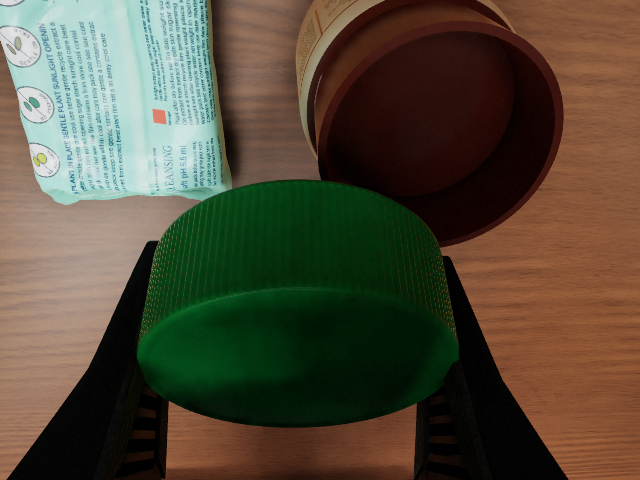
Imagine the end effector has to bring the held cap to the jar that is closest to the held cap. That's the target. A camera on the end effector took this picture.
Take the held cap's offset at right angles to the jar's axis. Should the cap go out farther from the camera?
No
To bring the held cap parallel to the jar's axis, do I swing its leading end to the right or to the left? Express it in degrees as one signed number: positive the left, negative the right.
6
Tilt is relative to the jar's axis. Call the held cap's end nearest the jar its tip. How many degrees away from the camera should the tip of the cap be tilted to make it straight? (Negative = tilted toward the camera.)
14°
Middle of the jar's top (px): [440, 151]
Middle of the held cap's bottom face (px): [299, 279]
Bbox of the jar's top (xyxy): [316, 21, 564, 249]
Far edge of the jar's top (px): [454, 245]
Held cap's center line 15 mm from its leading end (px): [299, 335]
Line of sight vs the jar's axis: 31°
